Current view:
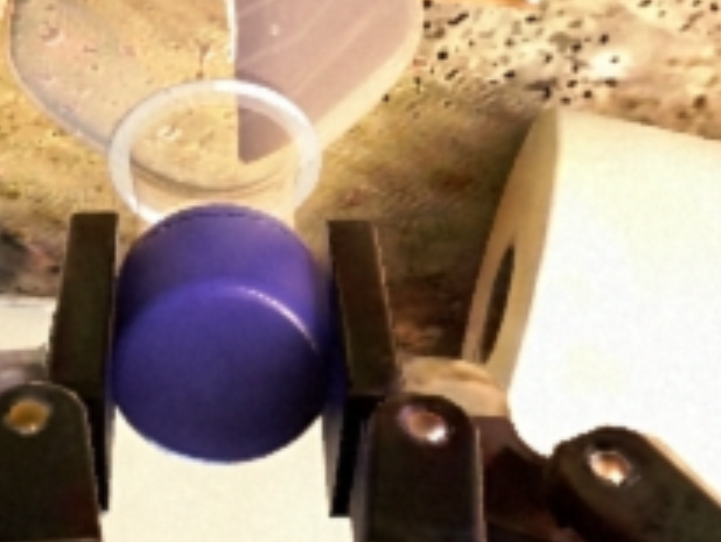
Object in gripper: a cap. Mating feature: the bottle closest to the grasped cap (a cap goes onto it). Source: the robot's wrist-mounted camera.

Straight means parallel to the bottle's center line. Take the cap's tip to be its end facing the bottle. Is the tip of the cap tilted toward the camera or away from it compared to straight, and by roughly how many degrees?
Away from the camera, 19°

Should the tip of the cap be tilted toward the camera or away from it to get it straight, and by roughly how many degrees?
Toward the camera, 19°
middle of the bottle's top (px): [216, 252]
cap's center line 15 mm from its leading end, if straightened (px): [221, 379]

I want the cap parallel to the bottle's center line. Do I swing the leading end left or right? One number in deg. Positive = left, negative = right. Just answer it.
0
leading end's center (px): [219, 292]
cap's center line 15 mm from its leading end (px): [220, 351]
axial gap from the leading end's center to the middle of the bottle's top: 8 mm
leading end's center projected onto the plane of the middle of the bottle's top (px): [218, 248]
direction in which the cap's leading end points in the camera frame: [0.01, -0.49, 0.87]
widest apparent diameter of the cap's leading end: 207 px
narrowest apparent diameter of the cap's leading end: 177 px
